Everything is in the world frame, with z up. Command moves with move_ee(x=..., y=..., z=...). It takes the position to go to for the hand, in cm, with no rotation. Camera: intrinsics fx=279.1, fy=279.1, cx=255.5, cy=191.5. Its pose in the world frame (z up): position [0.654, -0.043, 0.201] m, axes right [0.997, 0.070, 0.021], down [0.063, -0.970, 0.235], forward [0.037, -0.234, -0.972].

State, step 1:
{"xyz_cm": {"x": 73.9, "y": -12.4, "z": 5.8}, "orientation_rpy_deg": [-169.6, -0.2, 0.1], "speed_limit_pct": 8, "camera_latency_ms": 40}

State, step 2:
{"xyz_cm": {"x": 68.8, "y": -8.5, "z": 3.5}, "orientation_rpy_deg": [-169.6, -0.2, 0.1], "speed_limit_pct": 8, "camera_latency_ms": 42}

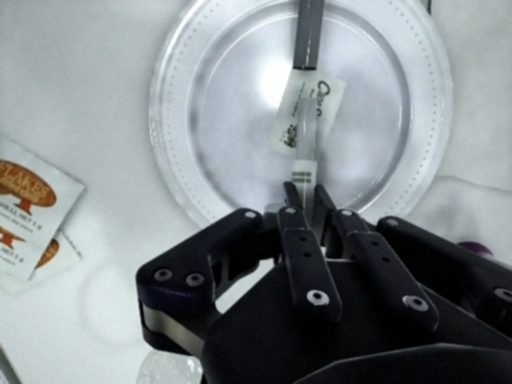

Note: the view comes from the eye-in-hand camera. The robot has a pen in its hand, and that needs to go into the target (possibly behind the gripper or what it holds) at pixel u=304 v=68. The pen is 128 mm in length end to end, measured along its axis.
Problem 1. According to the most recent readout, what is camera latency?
42 ms

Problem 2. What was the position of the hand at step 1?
{"x": 73.9, "y": -12.4, "z": 5.8}

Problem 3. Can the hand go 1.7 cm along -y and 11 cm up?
move_ee(x=68.8, y=-10.2, z=14.5)
